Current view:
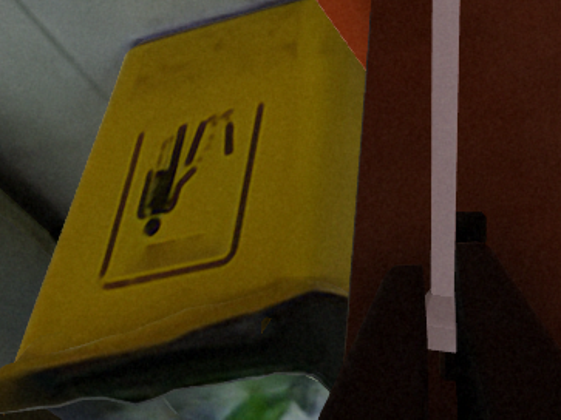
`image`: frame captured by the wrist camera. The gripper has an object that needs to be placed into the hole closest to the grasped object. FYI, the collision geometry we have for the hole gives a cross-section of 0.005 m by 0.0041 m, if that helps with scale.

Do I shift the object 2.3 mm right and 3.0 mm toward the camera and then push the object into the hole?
Not yet. That move goes the wrong way. Swing the object's rear end 12 degrees toward the camera, pivoting on its leading end. Twist it 6 degrees counterclockwise, as seen from its rear end. Shift the object 2.3 mm right and 3.0 mm away from the camera. Then guide it straight in.

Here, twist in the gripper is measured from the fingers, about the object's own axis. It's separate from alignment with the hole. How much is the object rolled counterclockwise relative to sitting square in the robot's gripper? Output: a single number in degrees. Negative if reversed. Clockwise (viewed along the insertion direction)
-9

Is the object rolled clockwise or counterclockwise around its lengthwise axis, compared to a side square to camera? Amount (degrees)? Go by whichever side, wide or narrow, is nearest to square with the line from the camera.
6 degrees clockwise

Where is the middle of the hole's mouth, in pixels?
[464, 360]

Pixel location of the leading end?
[440, 340]

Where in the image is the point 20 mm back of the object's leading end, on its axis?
[442, 188]

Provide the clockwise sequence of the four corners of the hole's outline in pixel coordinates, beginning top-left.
[439, 340], [488, 341], [489, 382], [439, 380]

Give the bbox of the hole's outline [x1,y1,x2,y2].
[439, 340, 489, 382]

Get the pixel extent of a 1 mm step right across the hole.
9.8

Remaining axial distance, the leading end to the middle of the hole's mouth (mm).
11.3 mm

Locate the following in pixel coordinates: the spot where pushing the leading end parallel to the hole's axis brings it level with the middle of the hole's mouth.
[441, 390]

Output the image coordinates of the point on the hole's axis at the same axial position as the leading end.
[464, 308]

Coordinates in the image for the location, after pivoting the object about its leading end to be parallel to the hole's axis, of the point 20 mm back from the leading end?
[438, 230]

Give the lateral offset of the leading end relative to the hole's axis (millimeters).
3.8
